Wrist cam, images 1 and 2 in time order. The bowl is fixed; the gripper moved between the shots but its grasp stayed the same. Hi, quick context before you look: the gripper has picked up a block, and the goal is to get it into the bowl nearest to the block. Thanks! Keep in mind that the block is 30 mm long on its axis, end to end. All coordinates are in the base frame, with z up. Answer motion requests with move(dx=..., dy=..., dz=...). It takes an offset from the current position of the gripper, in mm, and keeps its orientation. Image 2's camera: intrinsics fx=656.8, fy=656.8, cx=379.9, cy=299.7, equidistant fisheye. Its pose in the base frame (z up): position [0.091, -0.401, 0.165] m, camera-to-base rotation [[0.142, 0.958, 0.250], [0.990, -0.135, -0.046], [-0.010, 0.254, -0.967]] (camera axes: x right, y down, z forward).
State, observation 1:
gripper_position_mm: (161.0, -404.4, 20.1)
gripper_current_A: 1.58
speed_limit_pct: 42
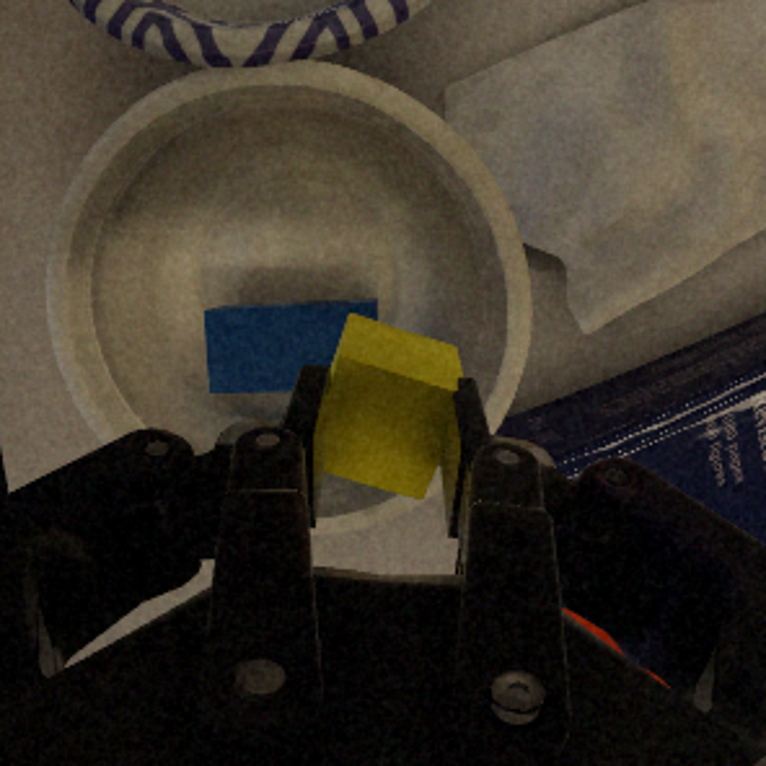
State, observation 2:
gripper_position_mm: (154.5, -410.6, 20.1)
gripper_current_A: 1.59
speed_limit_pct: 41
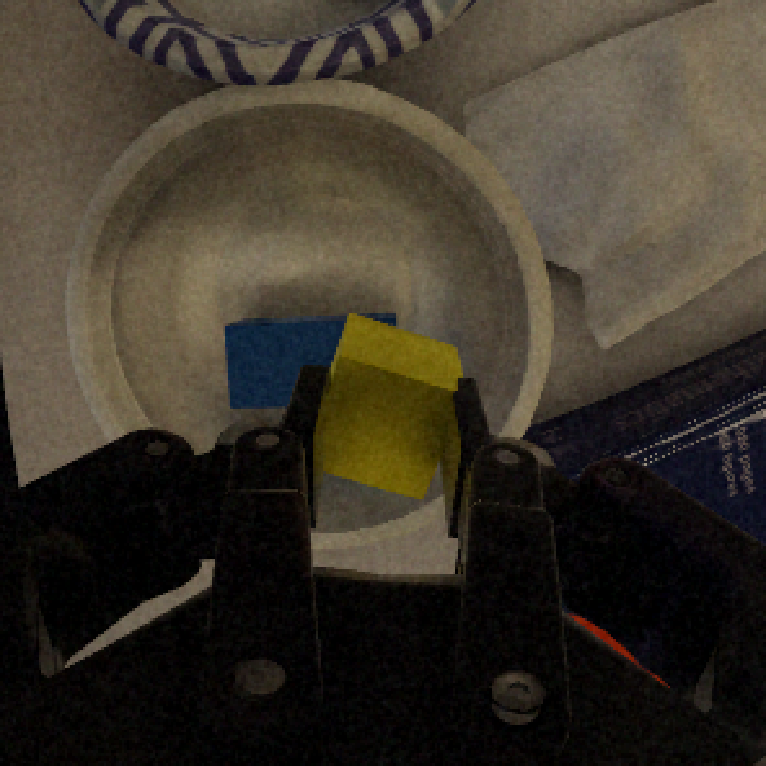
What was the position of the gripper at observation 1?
(161.0, -404.4, 20.1)
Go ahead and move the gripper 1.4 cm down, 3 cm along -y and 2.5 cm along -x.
move(dx=-25.0, dy=-30.0, dz=-14.0)
